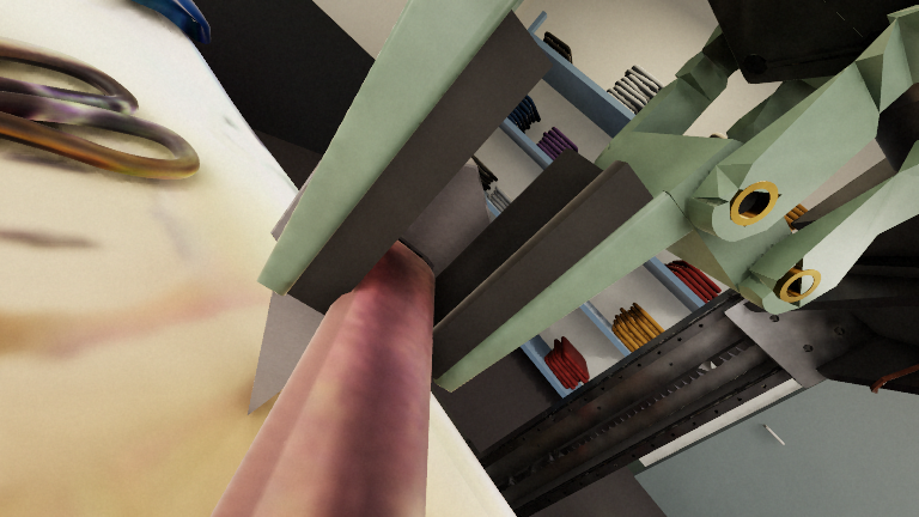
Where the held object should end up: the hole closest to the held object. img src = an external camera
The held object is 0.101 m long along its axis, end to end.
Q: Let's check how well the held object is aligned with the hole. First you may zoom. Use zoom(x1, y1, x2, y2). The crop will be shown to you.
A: zoom(200, 107, 610, 517)
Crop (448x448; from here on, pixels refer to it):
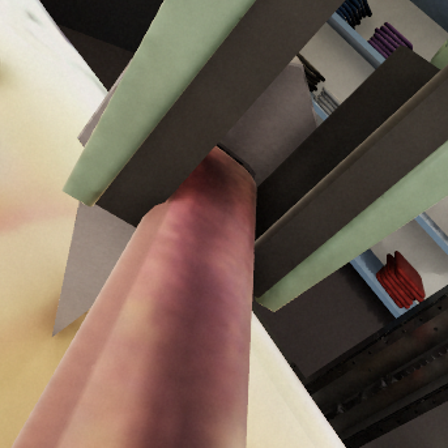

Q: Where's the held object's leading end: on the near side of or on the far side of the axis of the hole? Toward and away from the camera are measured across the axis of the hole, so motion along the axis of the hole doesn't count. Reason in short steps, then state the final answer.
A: Leading end at (218, 163), hole at (213, 162)
Gap along the axis ≈ 3.9 mm
Pushed straight in, it lands at (220, 156)
Its miss has a component of 7.9 px to the near side
Scale that way ≈ 3.53 px/mm
Offset = 7.9 / 3.53 = 2.2 mm
Answer: near side

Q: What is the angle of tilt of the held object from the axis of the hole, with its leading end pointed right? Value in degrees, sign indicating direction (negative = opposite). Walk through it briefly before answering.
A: Leading end at (218, 163)
50 mm back along its center line: (155, 403)
If it were straight, that would be at (154, 403)
The difference has a component of 0.9 px right
At about 10.81 px/mm, that's 0.9 / 10.81 = 0.1 mm
Its tail end leans asin(0.1 / 50) = 0° that way
Answer: 0

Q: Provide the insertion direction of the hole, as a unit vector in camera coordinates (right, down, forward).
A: [-0.06, -0.46, 0.88]

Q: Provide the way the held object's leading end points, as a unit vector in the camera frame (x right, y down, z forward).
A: [-0.06, -0.46, 0.88]
